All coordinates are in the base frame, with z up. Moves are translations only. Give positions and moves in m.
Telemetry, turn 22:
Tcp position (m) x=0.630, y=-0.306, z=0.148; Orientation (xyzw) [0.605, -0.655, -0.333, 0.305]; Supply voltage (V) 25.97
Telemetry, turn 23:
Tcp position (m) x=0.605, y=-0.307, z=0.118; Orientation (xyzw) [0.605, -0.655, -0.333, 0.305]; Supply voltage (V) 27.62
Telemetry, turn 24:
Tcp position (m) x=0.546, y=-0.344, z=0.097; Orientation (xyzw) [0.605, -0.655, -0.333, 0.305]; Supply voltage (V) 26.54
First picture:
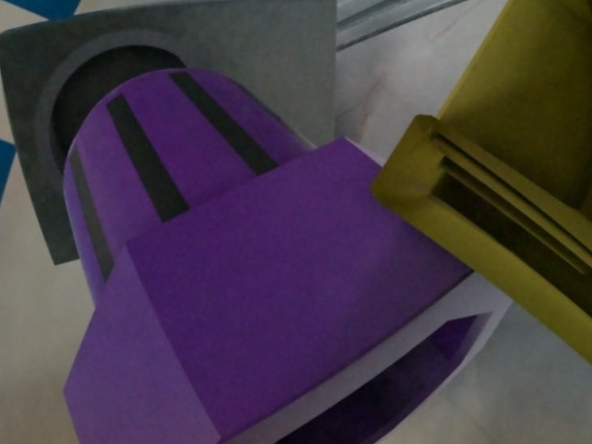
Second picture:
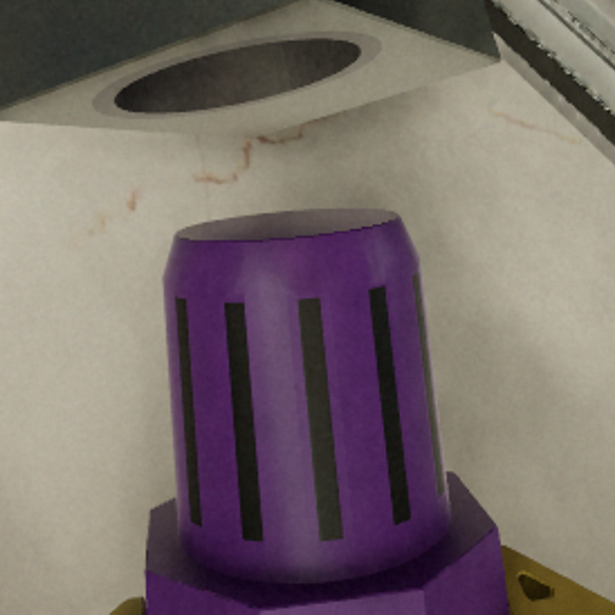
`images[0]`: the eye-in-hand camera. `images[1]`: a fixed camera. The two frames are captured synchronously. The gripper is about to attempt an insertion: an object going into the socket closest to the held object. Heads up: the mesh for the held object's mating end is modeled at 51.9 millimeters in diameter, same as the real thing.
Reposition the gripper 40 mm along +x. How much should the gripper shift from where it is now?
x=0.040, y=0.000, z=0.000
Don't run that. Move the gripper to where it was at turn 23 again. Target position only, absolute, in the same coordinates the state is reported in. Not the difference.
x=0.605, y=-0.307, z=0.118
